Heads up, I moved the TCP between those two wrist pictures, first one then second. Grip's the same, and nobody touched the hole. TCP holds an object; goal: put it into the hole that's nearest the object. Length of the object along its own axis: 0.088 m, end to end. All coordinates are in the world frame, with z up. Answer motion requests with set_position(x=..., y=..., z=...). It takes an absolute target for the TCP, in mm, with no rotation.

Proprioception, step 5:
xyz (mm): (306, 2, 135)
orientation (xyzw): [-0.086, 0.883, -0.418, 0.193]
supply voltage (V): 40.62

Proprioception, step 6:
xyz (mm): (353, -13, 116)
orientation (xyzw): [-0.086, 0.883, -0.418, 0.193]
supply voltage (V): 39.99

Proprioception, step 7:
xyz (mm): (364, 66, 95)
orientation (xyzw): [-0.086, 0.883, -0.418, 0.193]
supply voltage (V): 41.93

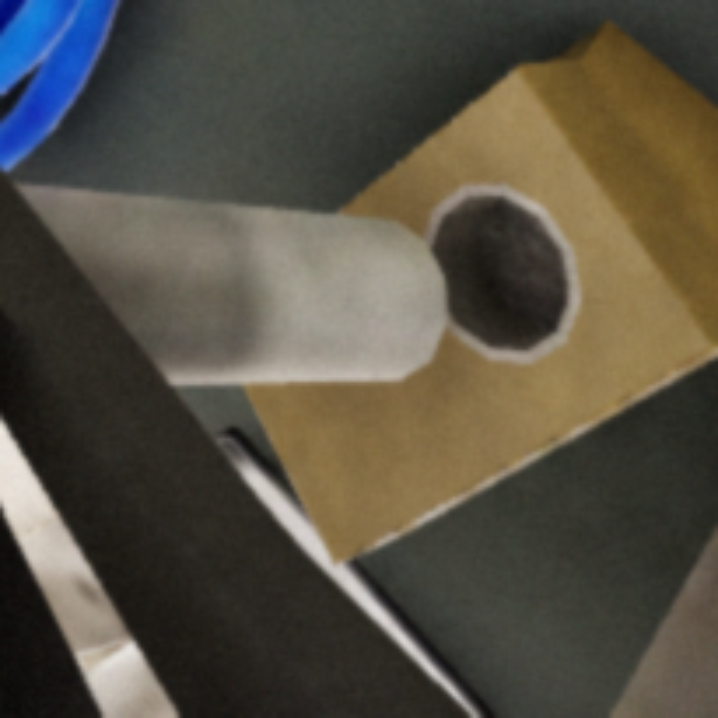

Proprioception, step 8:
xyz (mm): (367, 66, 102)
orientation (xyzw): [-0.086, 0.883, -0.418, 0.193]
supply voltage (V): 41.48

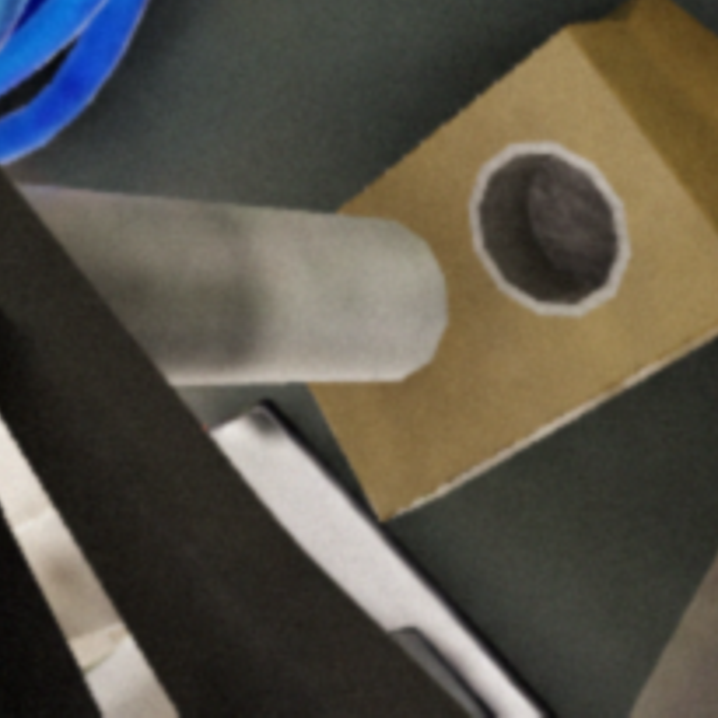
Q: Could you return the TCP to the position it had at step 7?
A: set_position(x=364, y=66, z=95)
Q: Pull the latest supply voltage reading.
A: 41.48 V
